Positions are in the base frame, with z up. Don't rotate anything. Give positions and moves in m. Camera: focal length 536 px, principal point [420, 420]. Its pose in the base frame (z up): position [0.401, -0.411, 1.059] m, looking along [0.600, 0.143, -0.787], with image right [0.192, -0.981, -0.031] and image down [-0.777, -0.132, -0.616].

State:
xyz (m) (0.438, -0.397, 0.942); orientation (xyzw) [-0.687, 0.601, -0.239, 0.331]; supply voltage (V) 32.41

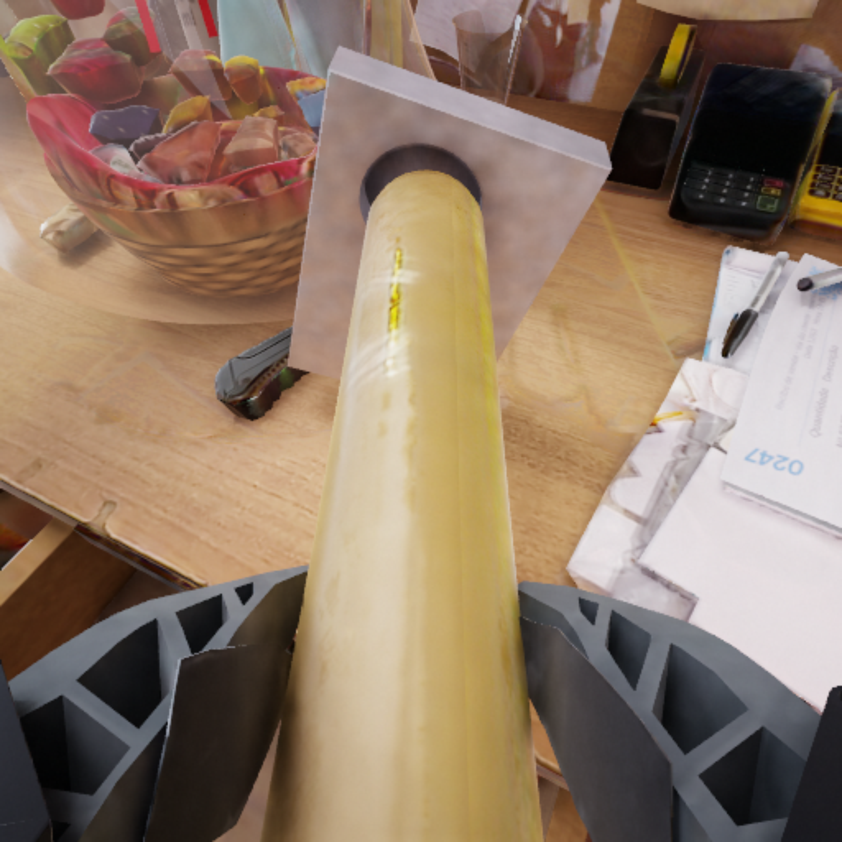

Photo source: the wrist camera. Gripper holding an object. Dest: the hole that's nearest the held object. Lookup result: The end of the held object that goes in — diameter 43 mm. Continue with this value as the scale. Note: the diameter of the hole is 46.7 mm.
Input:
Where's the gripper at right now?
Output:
(0.438, -0.397, 0.942)
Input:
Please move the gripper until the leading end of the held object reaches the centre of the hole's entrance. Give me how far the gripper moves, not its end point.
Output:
(0.006, 0.003, 0.003)
